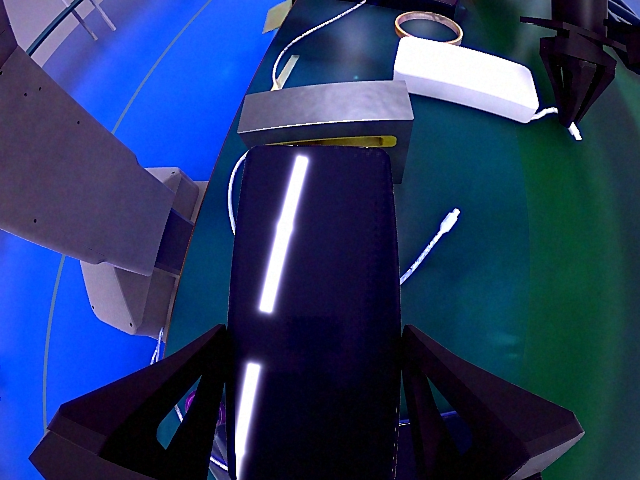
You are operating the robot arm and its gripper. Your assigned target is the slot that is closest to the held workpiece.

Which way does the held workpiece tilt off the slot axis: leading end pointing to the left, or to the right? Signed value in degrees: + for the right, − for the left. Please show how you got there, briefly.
Leading end at [318, 147]
50 mm back along its center line: [315, 241]
If it were straight, that would be at [315, 241]
The difference has a component of 0.1 px to the right
At about 2.27 px/mm, that's 0.1 / 2.27 = 0.0 mm
Its tail end leans asin(0.0 / 50) = 0° that way
Final answer: 0
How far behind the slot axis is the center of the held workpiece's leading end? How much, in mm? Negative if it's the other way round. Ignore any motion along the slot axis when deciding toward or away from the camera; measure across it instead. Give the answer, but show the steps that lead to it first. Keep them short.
Leading end at [318, 147], slot at [325, 144]
Gap along the axis ≈ 24.2 mm
Pushed straight in, it lands at [319, 113]
Its miss has a component of 30.5 px toward the viewer
Scale that way ≈ 1.04 px/mm
Offset = 30.5 / 1.04 = 29.3 mm
Final answer: -29.3
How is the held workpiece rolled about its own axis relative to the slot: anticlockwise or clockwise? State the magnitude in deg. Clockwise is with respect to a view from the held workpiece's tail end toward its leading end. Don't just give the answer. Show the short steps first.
Across its leading end, its midline runs from [253, 147] to [383, 150]
Matched to the slot, that would run from [256, 153] to [384, 144]
So it's rolled about 10° clockwise
Final answer: 10 degrees clockwise
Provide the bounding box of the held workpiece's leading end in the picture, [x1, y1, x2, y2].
[251, 143, 384, 155]
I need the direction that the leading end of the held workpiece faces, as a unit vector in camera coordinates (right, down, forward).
[0.02, -0.95, 0.30]
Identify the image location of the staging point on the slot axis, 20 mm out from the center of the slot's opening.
[325, 170]
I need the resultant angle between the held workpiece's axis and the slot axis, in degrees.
0
